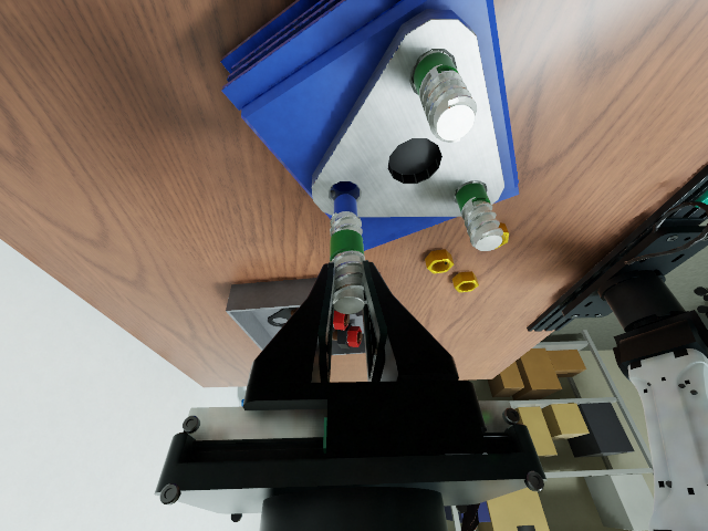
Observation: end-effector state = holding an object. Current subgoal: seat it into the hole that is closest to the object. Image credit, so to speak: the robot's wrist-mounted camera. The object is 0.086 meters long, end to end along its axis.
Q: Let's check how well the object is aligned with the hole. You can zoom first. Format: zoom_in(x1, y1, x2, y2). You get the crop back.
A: zoom_in(280, 170, 400, 290)
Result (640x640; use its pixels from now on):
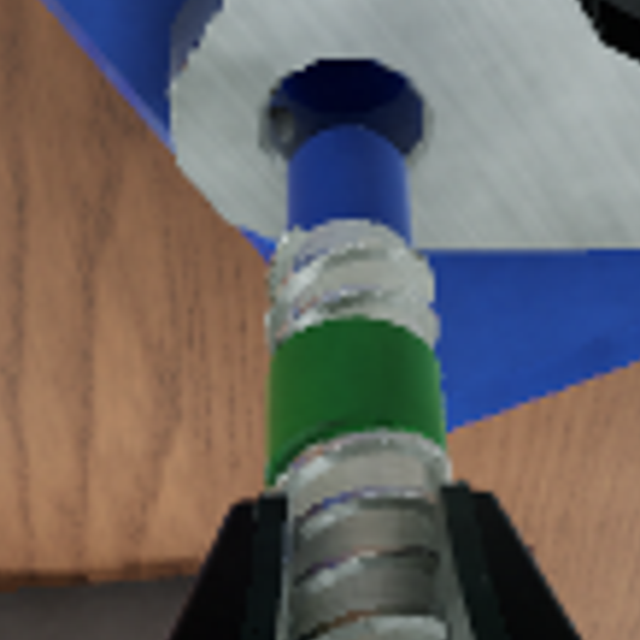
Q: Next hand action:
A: Swing the object's rear end 4° to the far side, pivoting on its leading end. Then push it straight in.
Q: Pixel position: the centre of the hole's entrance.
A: (345, 128)
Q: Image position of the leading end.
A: (346, 165)
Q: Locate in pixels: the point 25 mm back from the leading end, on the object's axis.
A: (351, 296)
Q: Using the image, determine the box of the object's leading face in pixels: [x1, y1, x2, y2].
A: [291, 119, 401, 209]
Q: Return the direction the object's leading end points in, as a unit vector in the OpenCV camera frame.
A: [-0.04, -0.76, 0.65]
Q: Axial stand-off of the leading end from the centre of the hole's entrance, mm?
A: 8.3 mm
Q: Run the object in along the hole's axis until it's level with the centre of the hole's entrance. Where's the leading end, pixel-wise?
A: (345, 122)
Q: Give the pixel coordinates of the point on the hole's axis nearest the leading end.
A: (346, 171)
